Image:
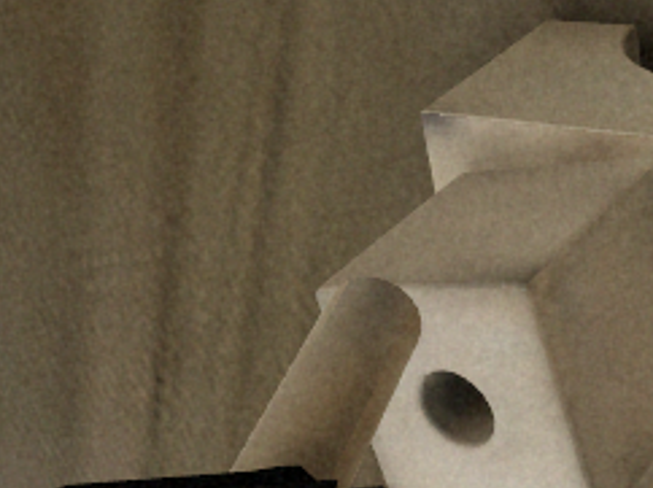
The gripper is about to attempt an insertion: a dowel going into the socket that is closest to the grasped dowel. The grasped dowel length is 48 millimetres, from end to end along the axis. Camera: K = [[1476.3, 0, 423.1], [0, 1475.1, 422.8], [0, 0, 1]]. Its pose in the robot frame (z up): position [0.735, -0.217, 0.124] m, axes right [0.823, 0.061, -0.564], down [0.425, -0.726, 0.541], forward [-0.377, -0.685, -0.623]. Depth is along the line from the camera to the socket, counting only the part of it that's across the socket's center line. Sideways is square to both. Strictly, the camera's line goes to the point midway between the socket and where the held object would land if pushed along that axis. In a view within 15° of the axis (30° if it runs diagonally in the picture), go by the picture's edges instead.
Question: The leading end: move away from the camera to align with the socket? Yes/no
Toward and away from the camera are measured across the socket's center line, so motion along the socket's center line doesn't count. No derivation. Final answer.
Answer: yes
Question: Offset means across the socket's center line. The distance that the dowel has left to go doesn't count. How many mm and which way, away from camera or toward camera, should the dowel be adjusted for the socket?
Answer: 13 mm away from the camera.
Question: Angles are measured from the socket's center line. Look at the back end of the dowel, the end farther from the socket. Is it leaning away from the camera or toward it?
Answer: Toward it
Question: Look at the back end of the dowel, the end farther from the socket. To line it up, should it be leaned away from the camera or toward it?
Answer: Away
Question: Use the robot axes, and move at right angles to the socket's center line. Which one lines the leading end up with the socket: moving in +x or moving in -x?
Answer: +x
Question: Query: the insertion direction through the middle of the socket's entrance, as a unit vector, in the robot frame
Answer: [0.00, 0.00, -1.00]
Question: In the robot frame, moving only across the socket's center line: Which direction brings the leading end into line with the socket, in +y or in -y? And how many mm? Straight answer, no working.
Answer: -y, 18 mm
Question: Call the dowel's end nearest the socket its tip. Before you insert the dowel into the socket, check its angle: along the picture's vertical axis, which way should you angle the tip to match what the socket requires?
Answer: Down
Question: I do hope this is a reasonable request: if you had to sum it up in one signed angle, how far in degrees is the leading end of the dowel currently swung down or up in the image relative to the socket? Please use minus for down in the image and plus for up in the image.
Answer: +14°
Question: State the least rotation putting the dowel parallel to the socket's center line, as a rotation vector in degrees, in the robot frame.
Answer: [5, -19, 0]
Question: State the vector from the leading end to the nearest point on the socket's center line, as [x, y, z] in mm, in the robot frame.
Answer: [3.6, -17.9, 0.0]
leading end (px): (376, 316)
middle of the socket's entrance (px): (454, 410)
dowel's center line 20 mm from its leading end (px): (310, 441)
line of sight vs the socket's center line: 50°
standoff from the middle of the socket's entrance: 11 mm
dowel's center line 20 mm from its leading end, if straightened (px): (241, 430)
